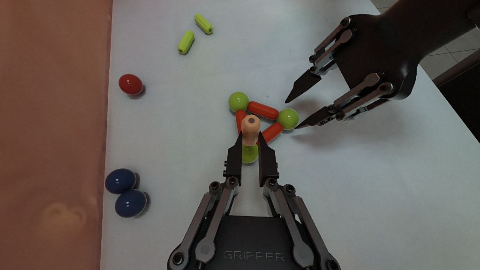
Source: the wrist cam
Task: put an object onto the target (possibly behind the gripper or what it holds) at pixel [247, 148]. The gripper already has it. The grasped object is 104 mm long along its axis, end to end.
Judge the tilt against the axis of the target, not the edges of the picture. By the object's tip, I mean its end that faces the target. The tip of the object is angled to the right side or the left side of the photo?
It is angled to the right side.

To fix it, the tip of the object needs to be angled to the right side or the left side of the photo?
It needs to be angled to the left side.

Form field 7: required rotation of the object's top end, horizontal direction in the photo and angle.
Right, 2.2°

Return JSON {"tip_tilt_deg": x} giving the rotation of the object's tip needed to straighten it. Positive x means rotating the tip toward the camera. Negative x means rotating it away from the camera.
{"tip_tilt_deg": -3.6}
